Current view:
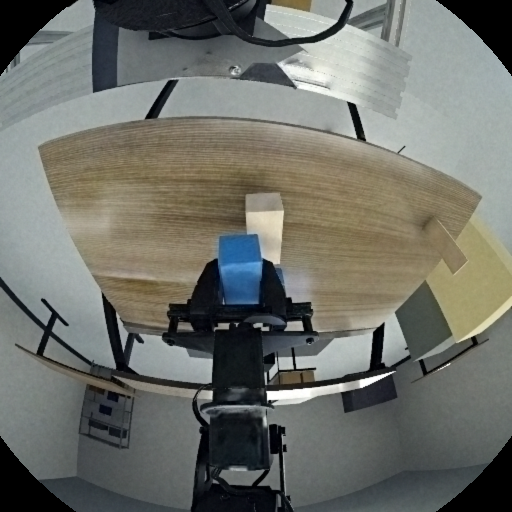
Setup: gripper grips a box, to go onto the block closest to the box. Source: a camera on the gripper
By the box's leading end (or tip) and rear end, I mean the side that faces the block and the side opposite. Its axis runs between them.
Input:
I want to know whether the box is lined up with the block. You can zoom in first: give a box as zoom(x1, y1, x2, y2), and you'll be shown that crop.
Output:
zoom(150, 180, 310, 340)
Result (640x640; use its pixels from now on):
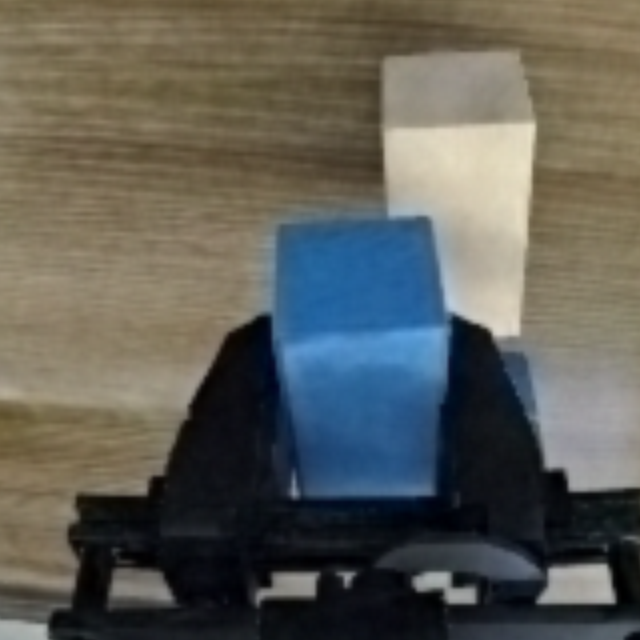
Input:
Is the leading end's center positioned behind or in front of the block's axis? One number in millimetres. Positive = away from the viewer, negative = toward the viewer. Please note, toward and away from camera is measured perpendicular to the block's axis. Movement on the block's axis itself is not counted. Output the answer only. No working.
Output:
7
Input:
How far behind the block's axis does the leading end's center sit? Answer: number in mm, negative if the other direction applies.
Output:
7
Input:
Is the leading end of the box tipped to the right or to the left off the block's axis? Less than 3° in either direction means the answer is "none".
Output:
none
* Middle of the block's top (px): (458, 245)
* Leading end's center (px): (359, 326)
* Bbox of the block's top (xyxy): [381, 122, 536, 344]
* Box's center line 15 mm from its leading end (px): (359, 382)
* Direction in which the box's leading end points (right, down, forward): [-0.05, -0.71, 0.70]
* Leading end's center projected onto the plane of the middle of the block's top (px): (360, 273)
